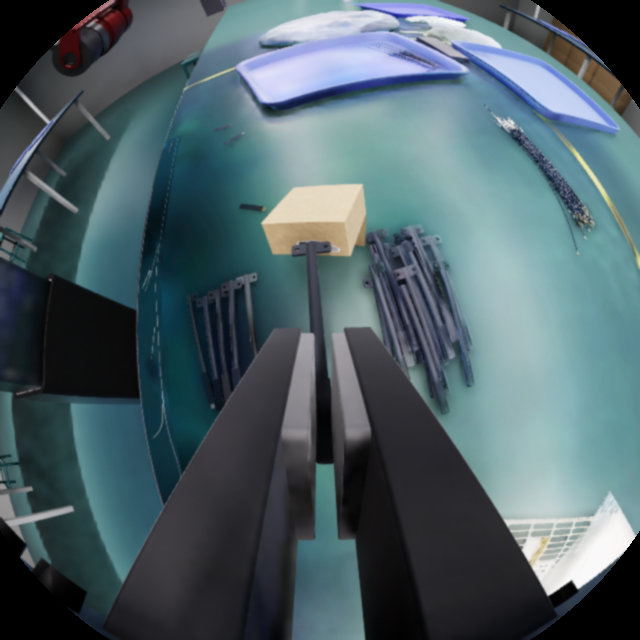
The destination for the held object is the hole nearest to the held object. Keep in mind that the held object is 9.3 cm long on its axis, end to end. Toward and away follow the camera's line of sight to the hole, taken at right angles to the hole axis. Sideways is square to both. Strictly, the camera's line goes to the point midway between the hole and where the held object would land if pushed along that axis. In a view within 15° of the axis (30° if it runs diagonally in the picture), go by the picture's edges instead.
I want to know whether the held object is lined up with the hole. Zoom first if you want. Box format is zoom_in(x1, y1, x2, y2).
zoom_in(190, 150, 380, 340)
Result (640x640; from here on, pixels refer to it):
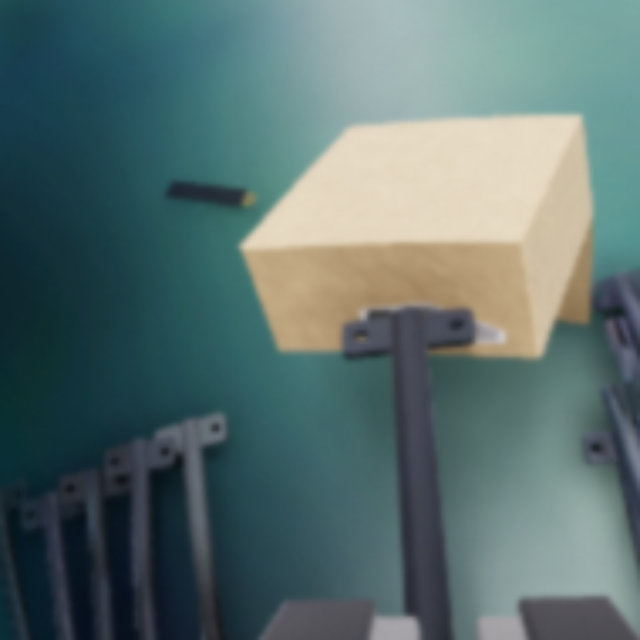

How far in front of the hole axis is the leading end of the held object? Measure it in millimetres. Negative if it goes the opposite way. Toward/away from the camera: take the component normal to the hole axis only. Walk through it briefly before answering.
Leading end at [406, 315], hole at [430, 322]
Gap along the axis ≈ 9.2 mm
Pushed straight in, it lands at [427, 280]
Its miss has a component of 35.7 px toward the viewer
Scale that way ≈ 5.15 px/mm
Offset = 35.7 / 5.15 = 6.9 mm
So: 6.9

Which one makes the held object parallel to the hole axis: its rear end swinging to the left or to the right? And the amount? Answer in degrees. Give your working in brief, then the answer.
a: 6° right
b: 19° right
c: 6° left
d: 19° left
Leading end at [406, 315]
50 mm back along its center line: [428, 609]
If it were straight, that would be at [252, 597]
The difference has a component of 158.4 px to the right
At about 9.82 px/mm, that's 158.4 / 9.82 = 16.1 mm
Its rear end leans asin(16.1 / 50) = 19° that way, so its leading end points to the left
So: d

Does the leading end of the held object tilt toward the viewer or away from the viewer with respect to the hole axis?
Away
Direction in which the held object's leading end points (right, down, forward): [-0.07, -0.78, 0.62]
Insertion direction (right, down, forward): [0.30, -0.76, 0.57]
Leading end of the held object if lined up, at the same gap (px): [411, 359]
